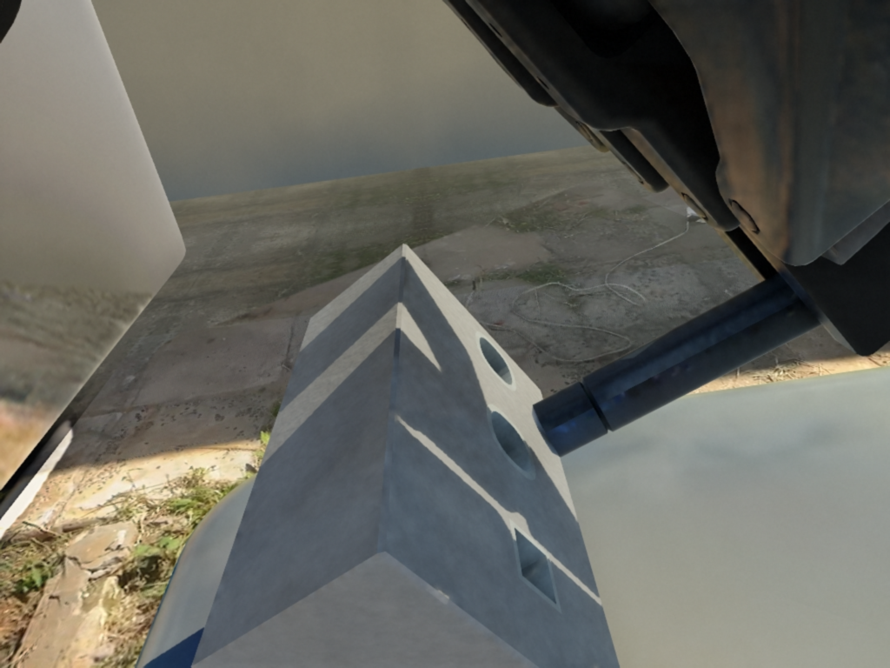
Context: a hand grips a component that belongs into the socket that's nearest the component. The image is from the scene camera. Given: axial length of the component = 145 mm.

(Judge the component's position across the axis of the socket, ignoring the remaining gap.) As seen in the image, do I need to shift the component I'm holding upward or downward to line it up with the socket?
upward
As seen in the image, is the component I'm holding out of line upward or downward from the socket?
downward
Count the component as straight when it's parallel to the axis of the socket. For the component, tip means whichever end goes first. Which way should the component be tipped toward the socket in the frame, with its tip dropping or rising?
dropping
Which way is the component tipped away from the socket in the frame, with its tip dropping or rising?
rising
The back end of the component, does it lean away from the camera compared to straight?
Yes
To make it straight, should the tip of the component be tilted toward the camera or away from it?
The tip should be tilted 10° away from the camera.
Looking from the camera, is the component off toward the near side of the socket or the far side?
Far side
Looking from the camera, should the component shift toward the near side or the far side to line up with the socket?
Near side
